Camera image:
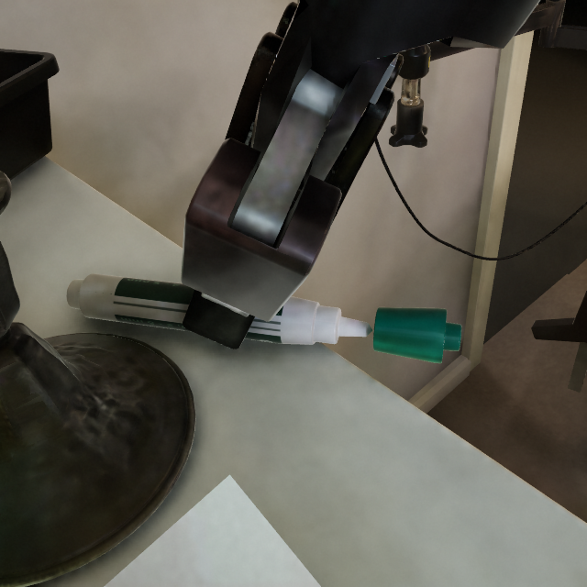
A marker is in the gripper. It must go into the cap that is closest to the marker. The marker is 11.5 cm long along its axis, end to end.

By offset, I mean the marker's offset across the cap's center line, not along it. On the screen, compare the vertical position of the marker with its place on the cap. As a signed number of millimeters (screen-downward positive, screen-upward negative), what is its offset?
+0.6 mm
